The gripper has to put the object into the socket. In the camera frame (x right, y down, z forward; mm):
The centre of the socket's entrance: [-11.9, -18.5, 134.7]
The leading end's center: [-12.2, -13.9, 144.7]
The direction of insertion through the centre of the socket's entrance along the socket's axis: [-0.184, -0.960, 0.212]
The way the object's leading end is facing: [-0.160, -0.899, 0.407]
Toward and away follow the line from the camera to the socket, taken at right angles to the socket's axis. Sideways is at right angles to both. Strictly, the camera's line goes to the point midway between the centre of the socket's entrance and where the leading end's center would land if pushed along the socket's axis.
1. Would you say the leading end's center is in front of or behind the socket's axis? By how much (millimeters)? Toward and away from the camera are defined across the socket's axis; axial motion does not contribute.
behind, 10.8 mm

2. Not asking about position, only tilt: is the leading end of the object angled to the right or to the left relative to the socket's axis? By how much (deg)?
right, 1°

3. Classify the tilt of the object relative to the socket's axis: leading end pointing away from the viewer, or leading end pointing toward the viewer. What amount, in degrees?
away, 12°
